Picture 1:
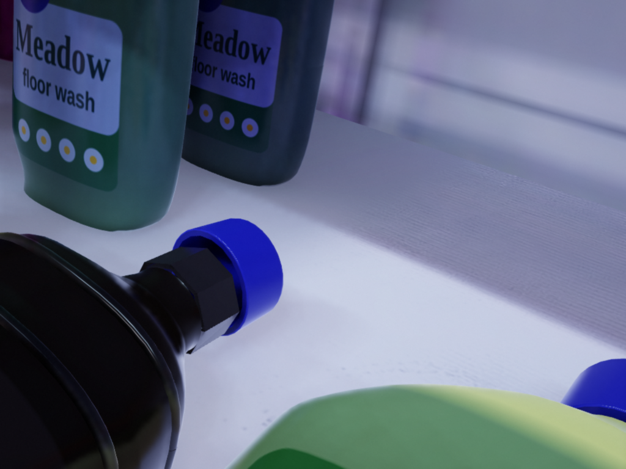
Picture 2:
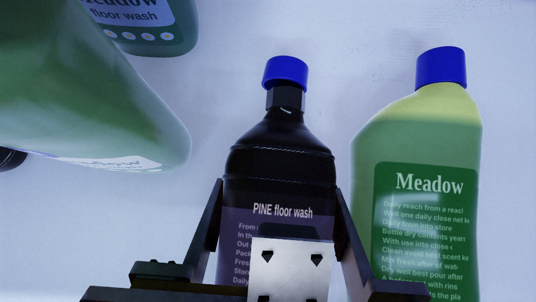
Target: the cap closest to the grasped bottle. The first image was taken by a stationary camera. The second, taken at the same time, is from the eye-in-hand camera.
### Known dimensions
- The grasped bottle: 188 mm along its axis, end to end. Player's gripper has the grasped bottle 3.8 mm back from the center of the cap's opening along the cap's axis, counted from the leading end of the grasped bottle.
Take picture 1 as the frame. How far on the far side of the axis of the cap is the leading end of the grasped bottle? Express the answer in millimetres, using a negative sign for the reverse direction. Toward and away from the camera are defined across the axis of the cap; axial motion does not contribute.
-2
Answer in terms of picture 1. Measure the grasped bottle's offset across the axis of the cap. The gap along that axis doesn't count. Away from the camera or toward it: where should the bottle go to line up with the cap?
Away from it
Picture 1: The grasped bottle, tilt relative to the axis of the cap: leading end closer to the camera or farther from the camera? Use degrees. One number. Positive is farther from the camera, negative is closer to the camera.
4
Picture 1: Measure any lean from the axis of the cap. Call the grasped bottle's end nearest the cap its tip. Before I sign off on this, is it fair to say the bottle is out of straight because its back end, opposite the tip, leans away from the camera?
No
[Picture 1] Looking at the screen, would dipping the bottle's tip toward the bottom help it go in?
Yes
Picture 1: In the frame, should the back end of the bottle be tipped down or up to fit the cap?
up
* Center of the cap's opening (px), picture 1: [206, 283]
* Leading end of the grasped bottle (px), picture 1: [202, 290]
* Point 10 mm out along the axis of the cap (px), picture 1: [179, 295]
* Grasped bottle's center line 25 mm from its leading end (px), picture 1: [133, 325]
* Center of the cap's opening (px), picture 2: [283, 87]
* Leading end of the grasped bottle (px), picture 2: [286, 93]
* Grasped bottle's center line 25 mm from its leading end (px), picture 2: [283, 127]
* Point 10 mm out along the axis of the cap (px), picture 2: [281, 101]
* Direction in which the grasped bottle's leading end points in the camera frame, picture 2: [0.09, -0.98, 0.17]
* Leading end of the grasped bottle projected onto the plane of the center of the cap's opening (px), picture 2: [287, 88]
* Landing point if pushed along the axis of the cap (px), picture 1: [212, 285]
